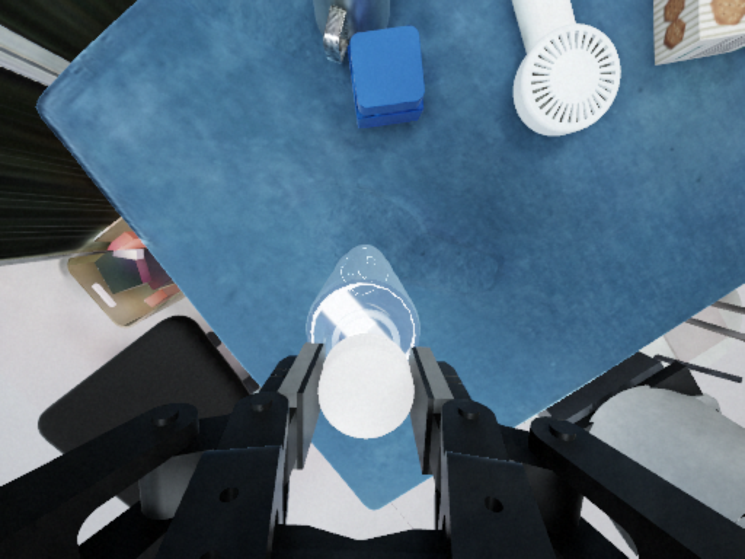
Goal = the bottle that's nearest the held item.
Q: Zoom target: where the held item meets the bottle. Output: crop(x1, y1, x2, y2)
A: crop(280, 280, 470, 470)
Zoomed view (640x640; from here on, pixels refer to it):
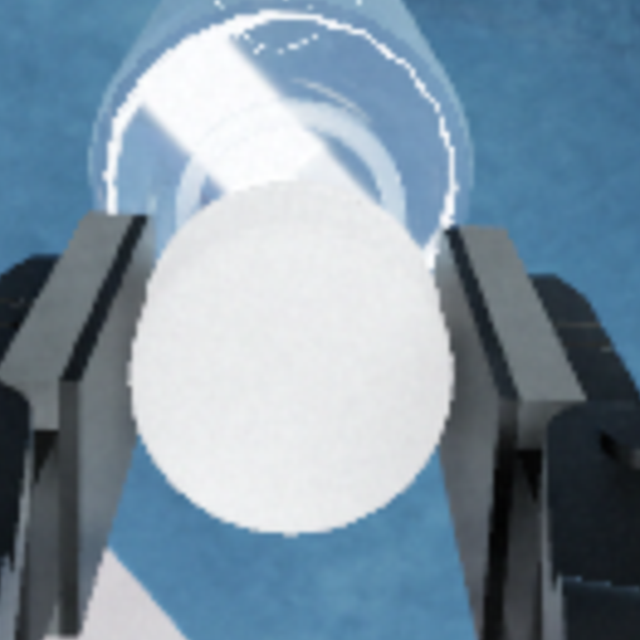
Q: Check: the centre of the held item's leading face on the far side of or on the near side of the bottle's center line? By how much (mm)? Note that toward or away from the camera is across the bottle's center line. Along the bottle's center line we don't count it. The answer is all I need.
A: 0.0 mm
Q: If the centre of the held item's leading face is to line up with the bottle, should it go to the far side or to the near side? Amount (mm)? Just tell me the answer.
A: 0.0 mm
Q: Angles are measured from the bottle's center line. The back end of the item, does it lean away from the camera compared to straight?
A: No
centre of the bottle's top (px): (290, 217)
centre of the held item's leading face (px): (292, 323)
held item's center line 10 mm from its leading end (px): (291, 363)
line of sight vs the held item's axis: 22 degrees
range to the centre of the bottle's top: 15.2 cm
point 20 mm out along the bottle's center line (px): (289, 281)
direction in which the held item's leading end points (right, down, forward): [-0.02, -0.10, 1.00]
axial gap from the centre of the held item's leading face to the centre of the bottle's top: 30.6 mm
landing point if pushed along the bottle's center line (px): (293, 217)
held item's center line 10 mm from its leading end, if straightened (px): (291, 371)
